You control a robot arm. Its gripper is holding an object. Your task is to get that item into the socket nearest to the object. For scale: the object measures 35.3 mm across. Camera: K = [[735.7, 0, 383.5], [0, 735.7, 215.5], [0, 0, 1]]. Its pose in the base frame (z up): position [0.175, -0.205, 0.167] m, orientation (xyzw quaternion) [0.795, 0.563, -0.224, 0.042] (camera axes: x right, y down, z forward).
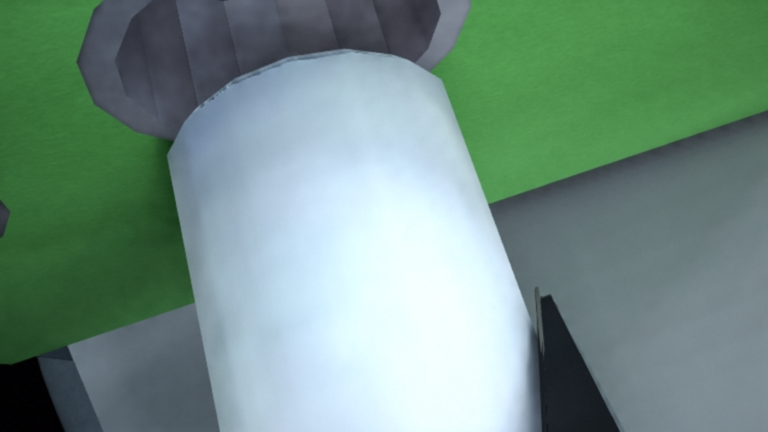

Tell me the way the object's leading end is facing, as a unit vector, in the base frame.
[-1.00, -0.04, -0.06]
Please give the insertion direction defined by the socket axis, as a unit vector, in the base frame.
[-1.00, 0.00, 0.00]
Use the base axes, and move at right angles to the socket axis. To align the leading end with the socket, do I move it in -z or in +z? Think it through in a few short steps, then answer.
Move right ≈ -0.5 mm, along [0.00, 0.92, -0.40]
Move away from the camera ≈ -11.4 mm, along [0.00, -0.40, -0.92]
z: -0.5 × -0.4 + -11.4 × -0.92 = 10.7 mm
Answer: +z
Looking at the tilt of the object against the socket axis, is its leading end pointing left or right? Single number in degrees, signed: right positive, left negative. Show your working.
Leading end at [309, 128]
30 mm back along its center line: [373, 355]
If it were straight, that would be at [371, 358]
The difference has a component of 2.7 px right
At about 8.88 px/mm, that's 2.7 / 8.88 = 0.3 mm
Its rear end leans asin(0.3 / 30) = 1° that way, so its leading end points left
Answer: -1
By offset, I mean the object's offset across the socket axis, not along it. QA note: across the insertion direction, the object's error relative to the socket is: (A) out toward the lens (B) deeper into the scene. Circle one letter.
B
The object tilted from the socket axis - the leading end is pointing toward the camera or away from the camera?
Away
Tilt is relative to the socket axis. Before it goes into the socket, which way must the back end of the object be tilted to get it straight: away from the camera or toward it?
The back end must be tilted 4° away from the camera.
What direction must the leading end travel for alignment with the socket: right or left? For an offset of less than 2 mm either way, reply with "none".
none
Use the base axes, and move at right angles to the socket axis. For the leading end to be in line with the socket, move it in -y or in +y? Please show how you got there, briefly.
Move right ≈ -0.5 mm, along [0.00, 0.92, -0.40]
Move away from the camera ≈ -11.4 mm, along [0.00, -0.40, -0.92]
y: -0.5 × 0.92 + -11.4 × -0.4 = 4.1 mm
Answer: +y
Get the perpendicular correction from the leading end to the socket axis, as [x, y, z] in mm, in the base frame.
[0.0, 4.1, 10.6]
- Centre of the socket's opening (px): [285, 54]
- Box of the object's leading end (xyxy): [170, 40, 436, 193]
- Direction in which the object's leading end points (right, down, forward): [-0.27, -0.89, 0.37]
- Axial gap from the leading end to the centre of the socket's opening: 4.2 mm
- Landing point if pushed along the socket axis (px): [301, 99]
